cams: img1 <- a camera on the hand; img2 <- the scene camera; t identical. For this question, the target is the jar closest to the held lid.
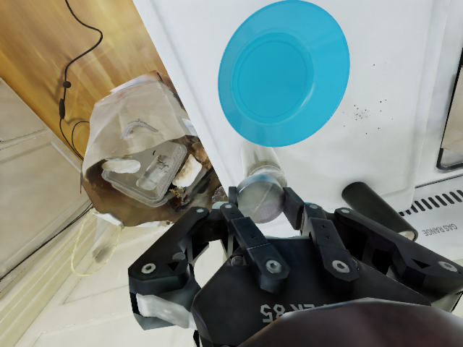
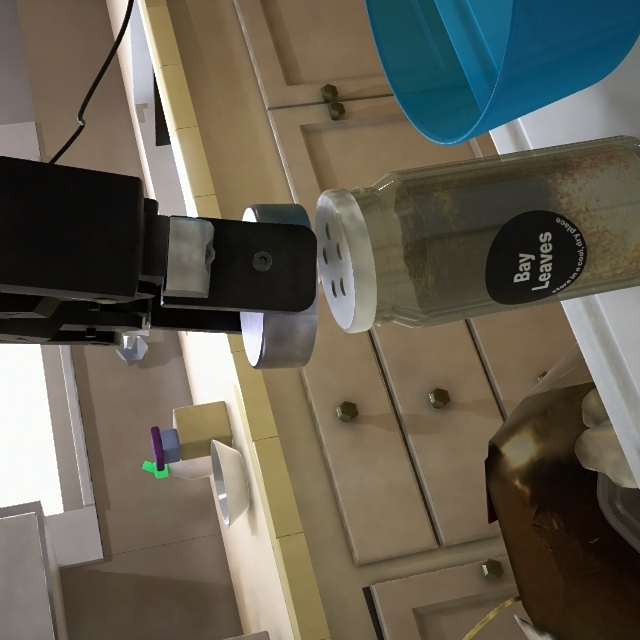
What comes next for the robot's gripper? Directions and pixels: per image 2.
Swing the held lid's rear end 8.5° toward the bottom of the picture, pivoting on its leading end. Move the held lid 4.5 mm toward the top of the picture and 9.5 mm to the near side. Then slide it straight on.
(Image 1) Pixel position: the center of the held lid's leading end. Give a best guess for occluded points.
(258, 195)
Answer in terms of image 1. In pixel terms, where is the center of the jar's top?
(267, 187)
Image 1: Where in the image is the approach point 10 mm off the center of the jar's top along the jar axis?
(269, 194)
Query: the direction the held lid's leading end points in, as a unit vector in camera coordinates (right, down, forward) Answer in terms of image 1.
[-0.02, -0.38, 0.92]
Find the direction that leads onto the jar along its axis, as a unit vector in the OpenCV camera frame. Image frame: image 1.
[-0.01, -0.52, 0.86]
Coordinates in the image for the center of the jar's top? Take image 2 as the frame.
(333, 262)
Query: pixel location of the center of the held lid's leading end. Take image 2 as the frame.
(301, 285)
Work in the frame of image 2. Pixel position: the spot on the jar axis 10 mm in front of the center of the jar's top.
(297, 269)
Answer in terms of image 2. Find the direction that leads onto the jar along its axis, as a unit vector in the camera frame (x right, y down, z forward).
[0.96, -0.18, 0.22]
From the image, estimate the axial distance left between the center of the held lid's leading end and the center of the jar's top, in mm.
7.8
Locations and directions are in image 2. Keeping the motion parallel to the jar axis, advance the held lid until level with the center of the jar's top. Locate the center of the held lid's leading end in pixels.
(328, 280)
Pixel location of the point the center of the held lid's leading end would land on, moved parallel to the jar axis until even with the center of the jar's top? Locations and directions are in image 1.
(257, 190)
